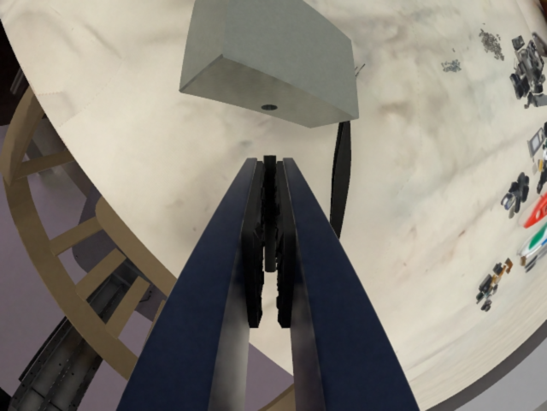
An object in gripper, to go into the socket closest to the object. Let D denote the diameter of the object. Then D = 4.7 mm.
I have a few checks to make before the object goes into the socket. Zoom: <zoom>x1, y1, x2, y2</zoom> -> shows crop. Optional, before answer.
<zoom>190, 70, 350, 230</zoom>
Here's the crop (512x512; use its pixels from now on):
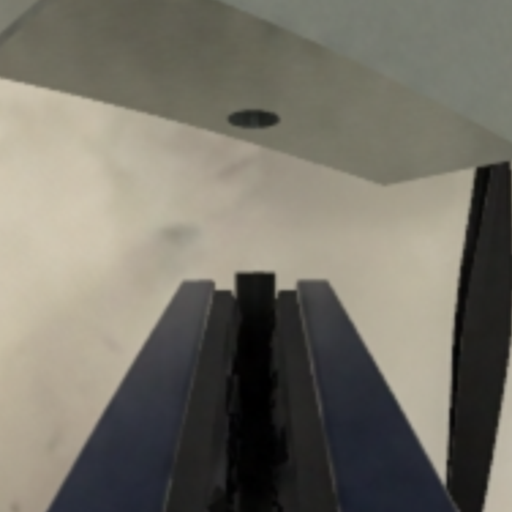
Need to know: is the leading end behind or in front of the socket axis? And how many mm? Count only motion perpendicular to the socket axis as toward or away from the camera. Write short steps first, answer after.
Leading end at (255, 272), socket at (253, 119)
Gap along the axis ≈ 15.7 mm
Pushed straight in, it lands at (256, 143)
Its miss has a component of 24.2 px away from the viewer
Scale that way ≈ 2.93 px/mm
Offset = 24.2 / 2.93 = 8.3 mm
Answer: Behind, 8.3 mm
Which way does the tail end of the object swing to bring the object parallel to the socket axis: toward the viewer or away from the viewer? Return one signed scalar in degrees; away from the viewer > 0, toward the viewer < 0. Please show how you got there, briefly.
If it were straight, the object would be seen about 80° from end-on
It's seen about 88° from end-on
Its tail end leans 88 - 80 = 8° away from the viewer, so its leading end points toward the viewer
Answer: -8
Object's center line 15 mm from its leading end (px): (255, 401)
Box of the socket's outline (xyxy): [227, 110, 279, 128]
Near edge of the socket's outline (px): (253, 109)
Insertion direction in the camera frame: [0.01, -1.00, -0.04]
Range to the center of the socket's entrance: 8.7 cm
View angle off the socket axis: 69°
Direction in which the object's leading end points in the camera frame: [0.00, -0.98, -0.17]
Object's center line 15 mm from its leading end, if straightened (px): (254, 402)
